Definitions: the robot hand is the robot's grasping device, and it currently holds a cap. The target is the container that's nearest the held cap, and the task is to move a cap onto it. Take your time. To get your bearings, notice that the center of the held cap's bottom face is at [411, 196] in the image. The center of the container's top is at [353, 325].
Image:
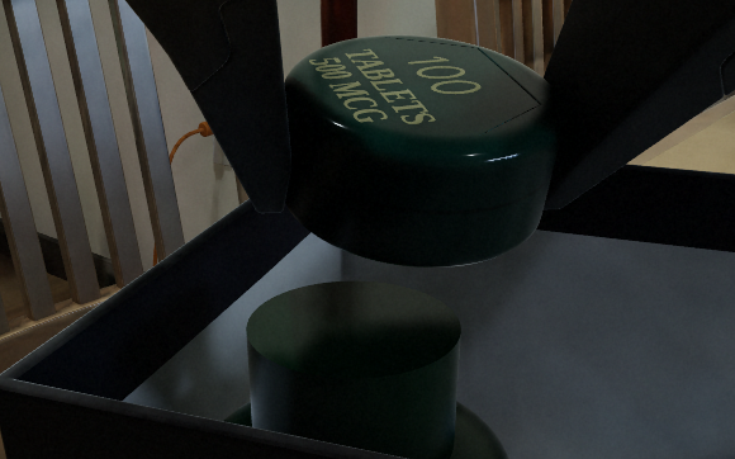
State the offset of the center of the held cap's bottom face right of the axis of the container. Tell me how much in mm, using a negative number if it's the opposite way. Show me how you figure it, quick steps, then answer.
Bottom at [411, 196], container at [353, 325]
Gap along the axis ≈ 13.6 mm
Pushed straight on, it lands at [409, 278]
Its miss has a component of 54.5 px right
Scale that way ≈ 6.58 px/mm
Offset = 54.5 / 6.58 = 8.3 mm
=> 8.3

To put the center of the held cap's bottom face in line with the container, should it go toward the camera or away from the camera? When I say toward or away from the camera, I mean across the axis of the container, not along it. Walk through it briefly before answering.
Bottom at [411, 196], container at [353, 325]
Gap along the axis ≈ 13.6 mm
Pushed straight on, it lands at [409, 278]
Its miss has a component of 47.4 px away from the camera
Scale that way ≈ 2.83 px/mm
Offset = 47.4 / 2.83 = 16.7 mm
=> Toward

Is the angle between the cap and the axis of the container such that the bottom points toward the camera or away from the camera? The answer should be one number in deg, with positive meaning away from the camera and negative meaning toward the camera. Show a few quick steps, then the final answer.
If it were straight, the cap would be seen about 71° from end-on
It's seen about 60° from end-on
Its top leans 71 - 60 = 11° toward the camera, so its bottom points away from the camera
=> 11

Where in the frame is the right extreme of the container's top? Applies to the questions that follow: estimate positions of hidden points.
[461, 326]

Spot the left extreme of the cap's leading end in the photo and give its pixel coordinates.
[281, 185]

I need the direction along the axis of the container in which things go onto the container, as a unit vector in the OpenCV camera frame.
[0.00, 0.86, 0.50]

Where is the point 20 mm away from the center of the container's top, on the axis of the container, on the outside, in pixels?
[353, 191]

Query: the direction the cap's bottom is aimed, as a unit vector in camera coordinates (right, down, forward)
[-0.08, 0.75, 0.65]
